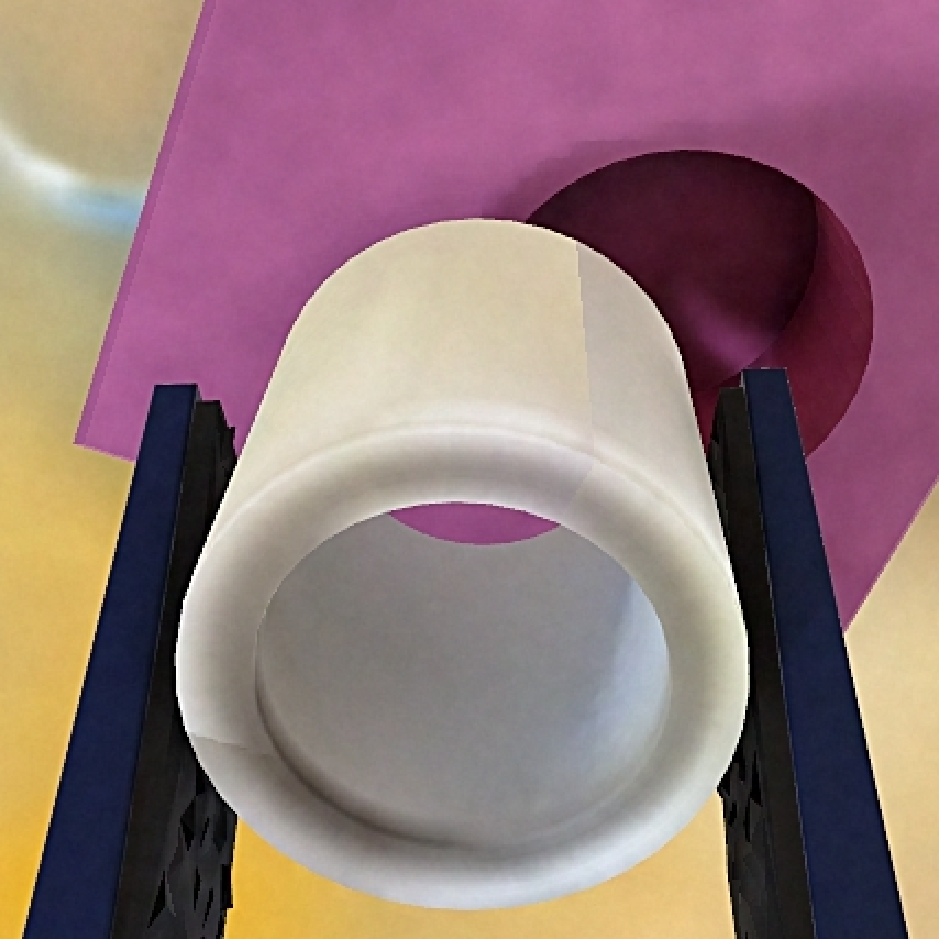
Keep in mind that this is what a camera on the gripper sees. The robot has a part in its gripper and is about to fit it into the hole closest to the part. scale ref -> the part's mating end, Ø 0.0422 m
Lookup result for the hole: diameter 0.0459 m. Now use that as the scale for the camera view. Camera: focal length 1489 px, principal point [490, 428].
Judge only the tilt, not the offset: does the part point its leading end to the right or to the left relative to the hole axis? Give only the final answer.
Right

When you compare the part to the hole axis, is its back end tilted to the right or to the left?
Left

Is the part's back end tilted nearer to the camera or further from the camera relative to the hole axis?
Nearer

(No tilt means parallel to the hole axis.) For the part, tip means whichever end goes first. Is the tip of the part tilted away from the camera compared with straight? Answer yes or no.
yes

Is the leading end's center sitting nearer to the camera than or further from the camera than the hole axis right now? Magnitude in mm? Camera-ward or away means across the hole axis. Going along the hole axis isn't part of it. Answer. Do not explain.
Nearer, 6.3 mm
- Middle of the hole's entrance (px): [674, 343]
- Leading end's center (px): [481, 414]
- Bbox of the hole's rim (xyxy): [474, 149, 872, 512]
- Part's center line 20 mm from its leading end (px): [474, 508]
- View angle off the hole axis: 27°
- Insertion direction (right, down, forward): [-0.03, -0.48, 0.88]
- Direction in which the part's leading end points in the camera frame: [0.02, -0.43, 0.90]
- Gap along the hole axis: 20.4 mm
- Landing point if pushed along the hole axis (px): [476, 330]
